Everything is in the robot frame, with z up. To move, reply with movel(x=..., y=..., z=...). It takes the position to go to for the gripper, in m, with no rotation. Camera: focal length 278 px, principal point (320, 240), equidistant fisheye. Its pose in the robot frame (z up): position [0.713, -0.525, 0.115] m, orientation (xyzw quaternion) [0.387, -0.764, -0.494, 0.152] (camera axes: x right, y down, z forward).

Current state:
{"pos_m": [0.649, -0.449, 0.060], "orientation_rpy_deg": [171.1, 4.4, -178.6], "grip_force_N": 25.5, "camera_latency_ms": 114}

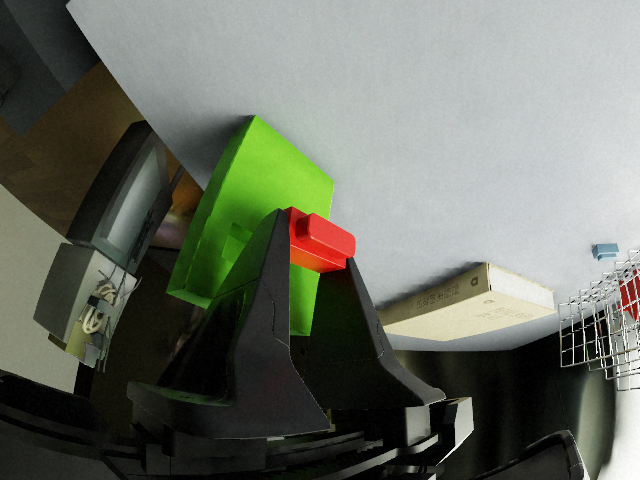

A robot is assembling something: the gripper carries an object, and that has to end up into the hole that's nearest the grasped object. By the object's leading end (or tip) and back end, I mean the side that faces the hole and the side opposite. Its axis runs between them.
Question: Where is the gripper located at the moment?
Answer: [0.649, -0.449, 0.060]
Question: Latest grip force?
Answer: 25.5 N
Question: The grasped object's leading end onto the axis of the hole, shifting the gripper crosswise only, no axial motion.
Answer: movel(x=0.656, y=-0.449, z=0.065)
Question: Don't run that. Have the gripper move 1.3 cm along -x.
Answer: movel(x=0.636, y=-0.449, z=0.060)
